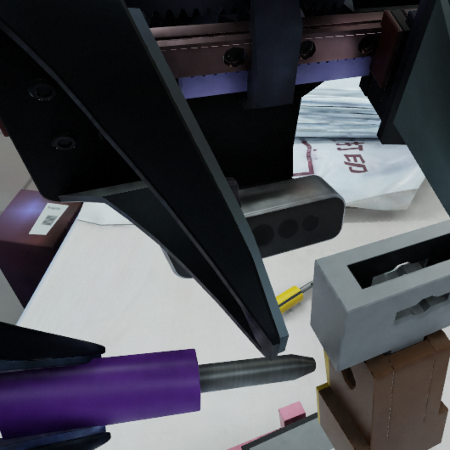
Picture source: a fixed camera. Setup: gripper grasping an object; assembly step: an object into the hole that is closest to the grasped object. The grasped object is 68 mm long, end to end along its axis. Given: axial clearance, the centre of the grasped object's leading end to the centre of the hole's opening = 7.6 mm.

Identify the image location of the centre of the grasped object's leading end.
(314, 364)
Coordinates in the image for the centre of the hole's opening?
(347, 374)
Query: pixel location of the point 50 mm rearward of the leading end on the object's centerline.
(102, 391)
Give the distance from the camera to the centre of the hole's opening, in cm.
14.1 cm
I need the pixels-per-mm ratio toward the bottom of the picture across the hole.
3.6
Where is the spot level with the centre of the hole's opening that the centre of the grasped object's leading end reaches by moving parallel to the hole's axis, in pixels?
(339, 354)
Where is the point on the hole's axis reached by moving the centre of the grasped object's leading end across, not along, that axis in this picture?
(323, 385)
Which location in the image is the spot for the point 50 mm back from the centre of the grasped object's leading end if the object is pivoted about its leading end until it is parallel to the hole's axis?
(115, 443)
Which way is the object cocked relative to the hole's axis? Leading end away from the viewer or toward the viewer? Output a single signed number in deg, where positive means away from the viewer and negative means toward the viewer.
4
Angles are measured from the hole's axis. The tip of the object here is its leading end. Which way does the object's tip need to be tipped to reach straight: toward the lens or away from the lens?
Toward the lens, by 4°.
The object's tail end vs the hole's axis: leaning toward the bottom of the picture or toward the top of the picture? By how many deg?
up, 14°
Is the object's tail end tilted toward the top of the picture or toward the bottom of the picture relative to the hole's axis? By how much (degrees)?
up, 14°
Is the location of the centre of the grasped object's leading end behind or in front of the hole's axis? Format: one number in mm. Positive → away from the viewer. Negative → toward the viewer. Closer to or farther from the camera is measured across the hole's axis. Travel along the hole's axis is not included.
0.4
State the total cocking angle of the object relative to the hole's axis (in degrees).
14°
